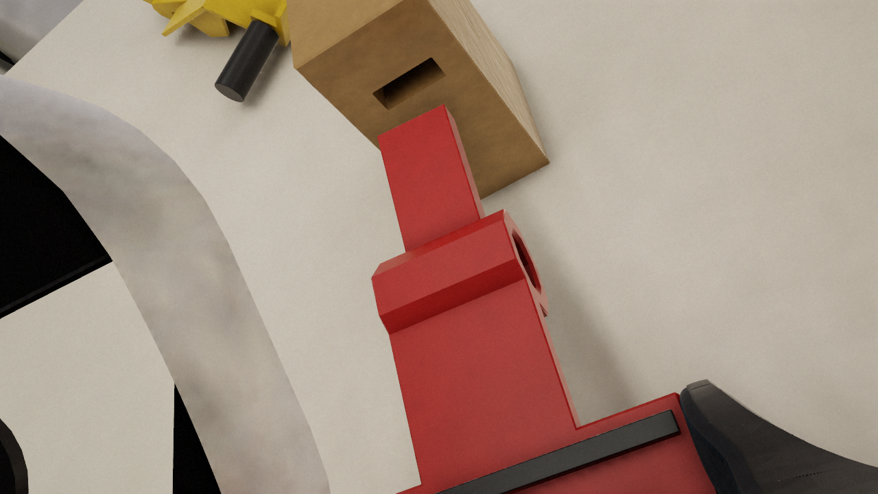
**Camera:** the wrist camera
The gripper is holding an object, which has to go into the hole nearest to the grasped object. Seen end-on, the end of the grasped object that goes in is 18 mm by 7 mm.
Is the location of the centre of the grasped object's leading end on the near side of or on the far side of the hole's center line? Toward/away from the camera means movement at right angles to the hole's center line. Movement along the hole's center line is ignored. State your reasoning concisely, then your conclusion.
Leading end at (415, 127), hole at (409, 84)
Gap along the axis ≈ 23.5 mm
Pushed straight in, it lands at (400, 65)
Its miss has a component of 20.7 px to the near side
Scale that way ≈ 2.97 px/mm
Offset = 20.7 / 2.97 = 7.0 mm
=> Near side
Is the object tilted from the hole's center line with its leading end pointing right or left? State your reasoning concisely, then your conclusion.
Leading end at (415, 127)
50 mm back along its center line: (466, 306)
If it were straight, that would be at (456, 297)
The difference has a component of 8.0 px right
At about 4.89 px/mm, that's 8.0 / 4.89 = 1.6 mm
Its back end leans asin(1.6 / 50) = 2° that way, so its leading end points left
=> Left
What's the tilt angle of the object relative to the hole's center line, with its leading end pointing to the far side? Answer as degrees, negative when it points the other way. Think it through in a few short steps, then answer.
If it were straight, the object would be seen about 44° from end-on
It's seen about 49° from end-on
Its back end leans 49 - 44 = 5° to the far side, so its leading end points to the near side
=> -5
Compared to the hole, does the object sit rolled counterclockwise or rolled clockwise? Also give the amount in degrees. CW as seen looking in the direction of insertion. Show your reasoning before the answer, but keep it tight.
Across its leading end, its midline runs from (383, 143) to (449, 111)
Matched to the hole, that would run from (385, 145) to (447, 109)
So it's rolled about 6° clockwise
=> Clockwise, 6 deg
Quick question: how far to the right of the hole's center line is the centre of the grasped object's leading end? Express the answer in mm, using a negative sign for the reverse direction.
-0.9
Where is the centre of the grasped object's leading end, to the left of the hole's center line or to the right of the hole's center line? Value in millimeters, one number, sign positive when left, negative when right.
0.9
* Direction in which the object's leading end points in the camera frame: [-0.23, -0.82, 0.53]
